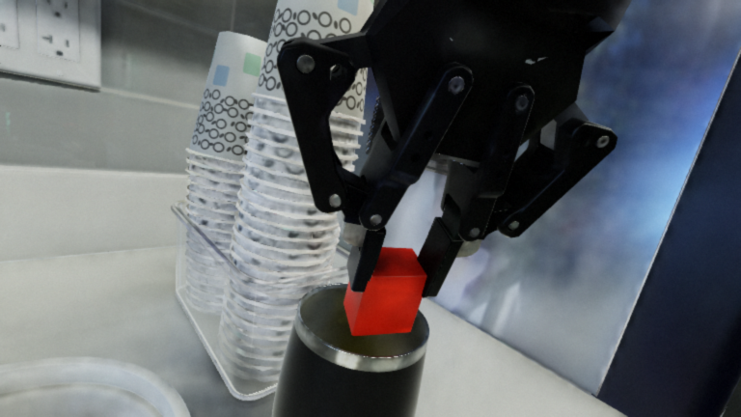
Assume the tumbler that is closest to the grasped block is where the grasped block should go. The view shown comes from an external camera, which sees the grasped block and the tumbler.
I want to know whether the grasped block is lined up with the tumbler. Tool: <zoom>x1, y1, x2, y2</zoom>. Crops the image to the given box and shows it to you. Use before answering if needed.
<zoom>250, 127, 540, 417</zoom>
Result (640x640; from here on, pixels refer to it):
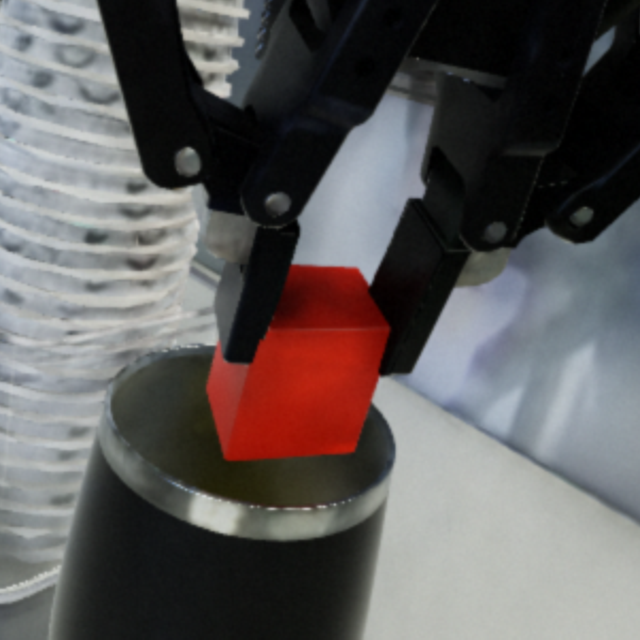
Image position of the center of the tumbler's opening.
[251, 412]
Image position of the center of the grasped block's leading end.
[277, 421]
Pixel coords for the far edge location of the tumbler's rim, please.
[267, 351]
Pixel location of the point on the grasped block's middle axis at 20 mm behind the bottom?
[294, 352]
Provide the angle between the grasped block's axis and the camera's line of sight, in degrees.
57
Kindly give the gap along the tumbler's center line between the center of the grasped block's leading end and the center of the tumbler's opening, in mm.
5
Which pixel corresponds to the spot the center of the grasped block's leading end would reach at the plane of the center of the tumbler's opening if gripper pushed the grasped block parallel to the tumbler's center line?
[273, 437]
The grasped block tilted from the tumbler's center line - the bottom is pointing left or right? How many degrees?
1° left
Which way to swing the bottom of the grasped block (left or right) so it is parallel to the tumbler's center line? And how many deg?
1° right
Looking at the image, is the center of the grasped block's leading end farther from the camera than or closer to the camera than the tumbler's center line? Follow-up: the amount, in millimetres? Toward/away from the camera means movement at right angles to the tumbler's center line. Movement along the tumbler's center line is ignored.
9 mm closer
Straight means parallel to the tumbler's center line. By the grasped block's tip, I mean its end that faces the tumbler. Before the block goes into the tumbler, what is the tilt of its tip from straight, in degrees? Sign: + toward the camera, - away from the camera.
-3°
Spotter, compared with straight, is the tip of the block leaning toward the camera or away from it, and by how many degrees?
Away from the camera, 3°
